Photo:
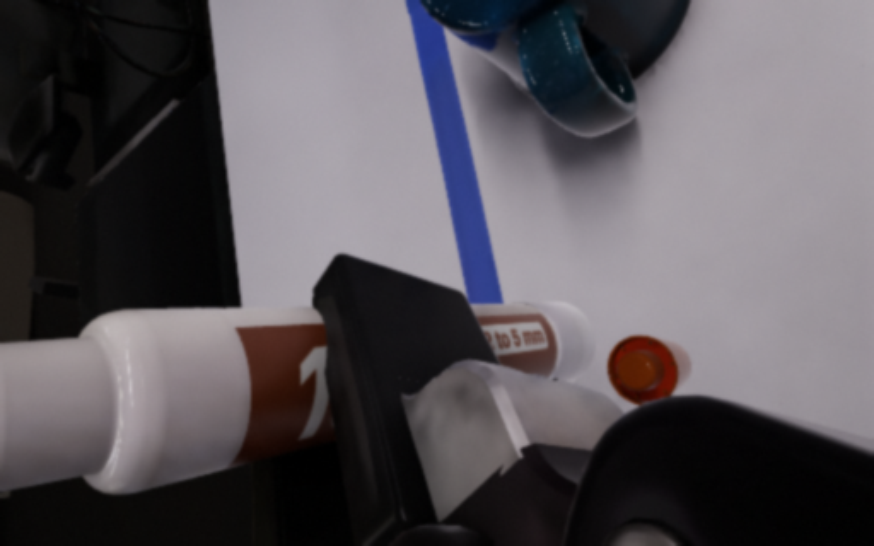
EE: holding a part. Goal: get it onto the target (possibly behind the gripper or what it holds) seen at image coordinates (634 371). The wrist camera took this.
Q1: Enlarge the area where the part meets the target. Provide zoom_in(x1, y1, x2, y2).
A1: zoom_in(410, 200, 690, 480)
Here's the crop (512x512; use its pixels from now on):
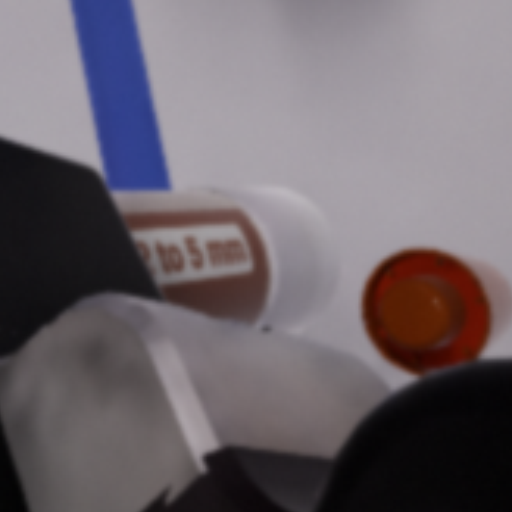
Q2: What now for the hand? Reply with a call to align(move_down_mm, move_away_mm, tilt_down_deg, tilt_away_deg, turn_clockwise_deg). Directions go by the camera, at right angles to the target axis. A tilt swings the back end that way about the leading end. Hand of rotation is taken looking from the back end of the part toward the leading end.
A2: align(9.8, -3.8, -1, -2, 0)
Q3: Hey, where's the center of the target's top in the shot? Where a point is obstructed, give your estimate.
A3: [411, 315]
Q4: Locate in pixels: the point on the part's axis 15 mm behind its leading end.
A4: [207, 268]
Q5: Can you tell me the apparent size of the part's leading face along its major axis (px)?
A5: 150 px
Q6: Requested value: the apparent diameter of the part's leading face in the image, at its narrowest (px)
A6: 133 px
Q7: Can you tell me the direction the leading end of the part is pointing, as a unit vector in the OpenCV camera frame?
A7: [0.64, 0.04, 0.77]
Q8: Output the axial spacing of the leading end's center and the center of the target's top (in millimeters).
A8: 33 mm
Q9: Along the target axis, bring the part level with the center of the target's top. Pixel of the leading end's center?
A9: [371, 252]
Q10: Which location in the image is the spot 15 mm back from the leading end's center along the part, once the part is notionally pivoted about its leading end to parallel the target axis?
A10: [210, 265]
